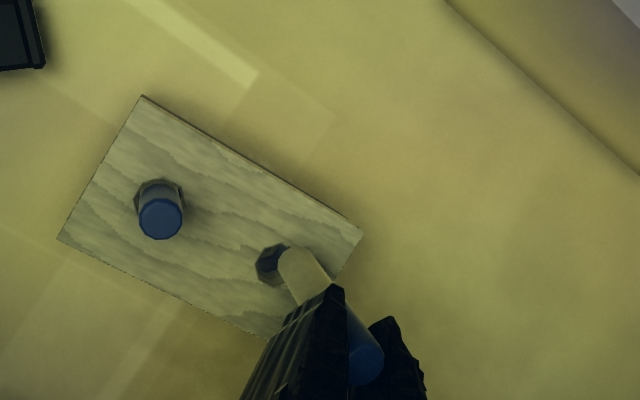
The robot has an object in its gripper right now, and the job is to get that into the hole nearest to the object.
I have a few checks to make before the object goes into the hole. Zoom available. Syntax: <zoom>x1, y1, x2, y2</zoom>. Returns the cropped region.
<zoom>220, 190, 360, 330</zoom>
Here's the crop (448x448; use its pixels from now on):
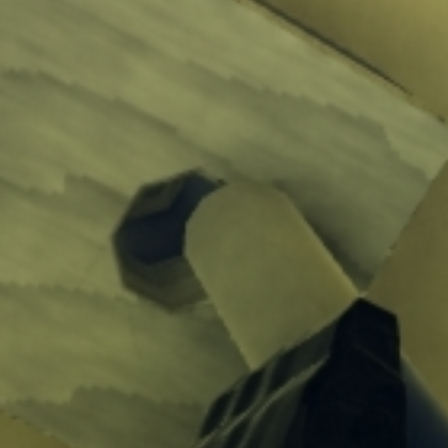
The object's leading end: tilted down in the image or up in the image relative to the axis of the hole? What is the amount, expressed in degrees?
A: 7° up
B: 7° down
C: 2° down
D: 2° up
A
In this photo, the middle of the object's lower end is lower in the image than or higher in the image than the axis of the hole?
higher
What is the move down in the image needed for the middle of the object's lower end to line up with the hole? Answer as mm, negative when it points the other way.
1
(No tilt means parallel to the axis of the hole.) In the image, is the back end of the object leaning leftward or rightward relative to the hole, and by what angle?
Rightward, 2°
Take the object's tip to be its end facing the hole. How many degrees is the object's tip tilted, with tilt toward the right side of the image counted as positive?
-2°
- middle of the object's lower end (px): (240, 233)
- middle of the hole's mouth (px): (185, 243)
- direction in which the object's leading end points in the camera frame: [-0.31, -0.31, 0.90]
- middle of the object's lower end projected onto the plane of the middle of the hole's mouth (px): (231, 222)
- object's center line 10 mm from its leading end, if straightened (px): (273, 276)
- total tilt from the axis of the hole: 7°
